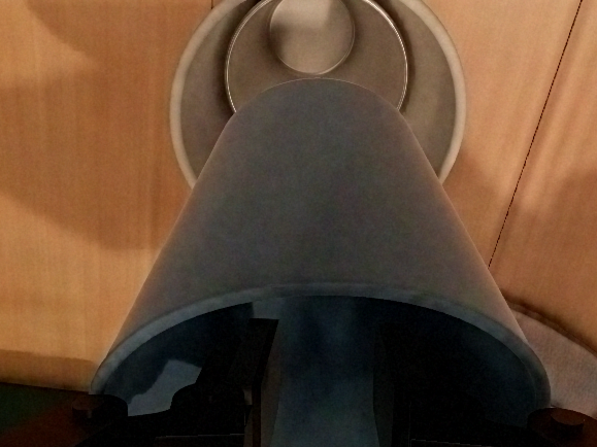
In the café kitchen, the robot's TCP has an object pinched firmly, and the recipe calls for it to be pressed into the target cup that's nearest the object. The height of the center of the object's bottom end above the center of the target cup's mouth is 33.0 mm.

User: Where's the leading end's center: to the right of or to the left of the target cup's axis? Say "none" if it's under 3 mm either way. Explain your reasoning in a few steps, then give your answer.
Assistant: Leading end at (316, 158), target cup at (319, 127)
Gap along the axis ≈ 33.0 mm
Pushed straight in, it lands at (314, 112)
Its miss has a component of 3.9 px to the left
Scale that way ≈ 3.27 px/mm
Offset = 3.9 / 3.27 = 1.2 mm
Answer: none

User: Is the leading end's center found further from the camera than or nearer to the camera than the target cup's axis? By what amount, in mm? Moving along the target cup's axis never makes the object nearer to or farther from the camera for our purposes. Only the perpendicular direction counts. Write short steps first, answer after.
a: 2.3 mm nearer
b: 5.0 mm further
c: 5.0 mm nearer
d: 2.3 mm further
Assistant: Leading end at (316, 158), target cup at (319, 127)
Gap along the axis ≈ 33.0 mm
Pushed straight in, it lands at (314, 112)
Its miss has a component of 15.5 px nearer to the camera
Scale that way ≈ 3.08 px/mm
Offset = 15.5 / 3.08 = 5.0 mm
Answer: c

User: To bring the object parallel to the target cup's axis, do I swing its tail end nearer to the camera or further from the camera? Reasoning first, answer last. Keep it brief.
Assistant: Leading end at (316, 158)
50 mm back along its center line: (318, 306)
If it were straight, that would be at (322, 264)
The difference has a component of 46.0 px further from the camera
At about 3.92 px/mm, that's 46.0 / 3.92 = 11.7 mm
Its tail end leans asin(11.7 / 50) = 14° that way, so its leading end points nearer to the camera
Answer: Nearer

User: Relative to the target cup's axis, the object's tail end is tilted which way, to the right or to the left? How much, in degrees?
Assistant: 2° left
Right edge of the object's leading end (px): (413, 154)
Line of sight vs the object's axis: 39°
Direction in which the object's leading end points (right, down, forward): [-0.01, -0.72, 0.69]
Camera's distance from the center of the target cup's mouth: 21.5 cm
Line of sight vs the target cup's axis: 23°
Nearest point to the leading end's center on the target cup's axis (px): (322, 175)
